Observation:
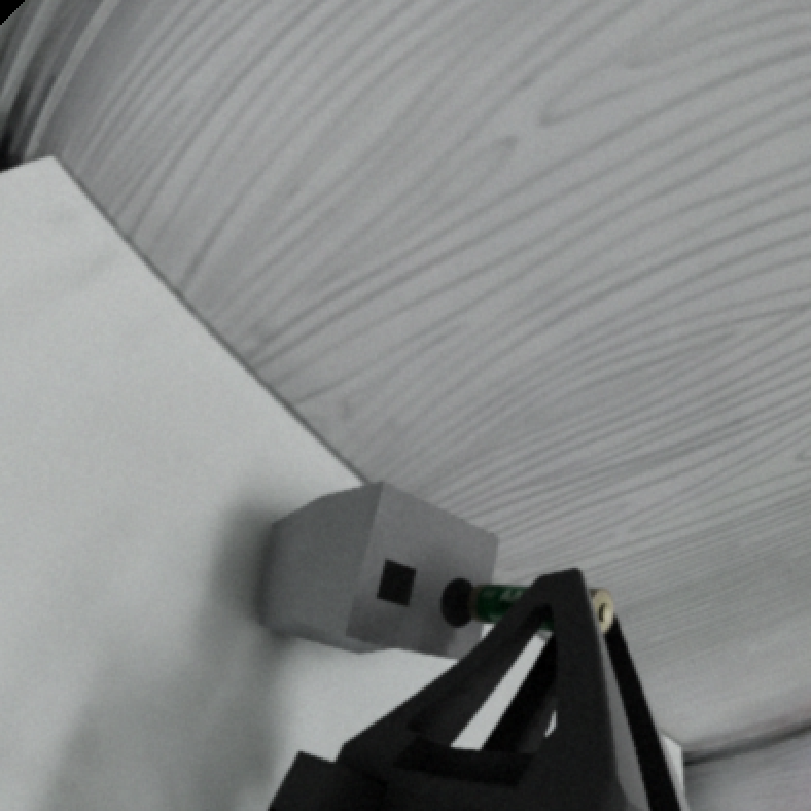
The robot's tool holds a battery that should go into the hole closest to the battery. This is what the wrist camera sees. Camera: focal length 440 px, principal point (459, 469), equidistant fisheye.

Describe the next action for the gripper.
Shift the battery 6 mm nearer to the camera. Then push it straight in.

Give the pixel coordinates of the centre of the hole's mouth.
(459, 602)

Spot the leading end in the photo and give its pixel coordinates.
(480, 602)

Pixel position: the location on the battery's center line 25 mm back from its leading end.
(536, 608)

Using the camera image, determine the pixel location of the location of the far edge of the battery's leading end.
(494, 603)

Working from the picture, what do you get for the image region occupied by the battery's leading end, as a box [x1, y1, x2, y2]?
[466, 583, 494, 622]

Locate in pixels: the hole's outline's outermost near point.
(440, 601)

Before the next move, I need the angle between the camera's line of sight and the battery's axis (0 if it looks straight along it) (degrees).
45

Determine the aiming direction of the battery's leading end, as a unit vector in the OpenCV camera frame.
[-0.66, 0.14, 0.74]

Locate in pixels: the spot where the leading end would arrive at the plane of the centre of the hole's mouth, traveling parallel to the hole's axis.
(471, 602)

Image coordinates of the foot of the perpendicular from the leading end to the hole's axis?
(469, 603)

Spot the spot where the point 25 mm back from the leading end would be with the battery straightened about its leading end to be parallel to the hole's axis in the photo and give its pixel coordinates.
(538, 606)
